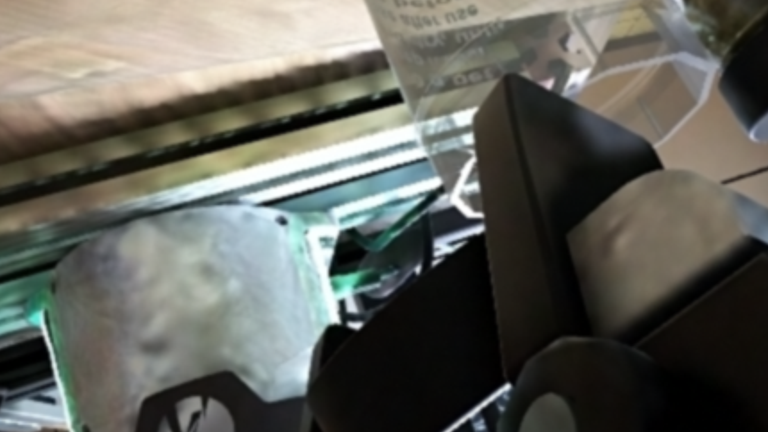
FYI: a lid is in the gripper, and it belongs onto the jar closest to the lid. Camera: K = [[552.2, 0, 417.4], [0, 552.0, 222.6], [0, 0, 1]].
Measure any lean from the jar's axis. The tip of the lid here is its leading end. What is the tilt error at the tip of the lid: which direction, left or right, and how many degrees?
Left, 14°

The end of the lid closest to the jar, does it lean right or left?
It leans left.

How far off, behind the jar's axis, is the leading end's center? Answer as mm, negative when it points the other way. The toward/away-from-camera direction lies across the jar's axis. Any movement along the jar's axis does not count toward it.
-10

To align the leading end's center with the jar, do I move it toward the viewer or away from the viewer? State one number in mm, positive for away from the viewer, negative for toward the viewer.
10

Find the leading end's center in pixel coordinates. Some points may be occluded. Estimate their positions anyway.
(461, 297)

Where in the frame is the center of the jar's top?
(579, 149)

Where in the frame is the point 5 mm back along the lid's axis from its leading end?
(482, 325)

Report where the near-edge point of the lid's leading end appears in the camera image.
(413, 279)

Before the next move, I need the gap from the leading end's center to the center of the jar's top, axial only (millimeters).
16 mm

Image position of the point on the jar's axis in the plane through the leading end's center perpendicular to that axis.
(626, 238)

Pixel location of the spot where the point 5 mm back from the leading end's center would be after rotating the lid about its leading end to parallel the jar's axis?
(474, 330)

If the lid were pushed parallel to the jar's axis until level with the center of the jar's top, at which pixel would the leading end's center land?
(421, 200)
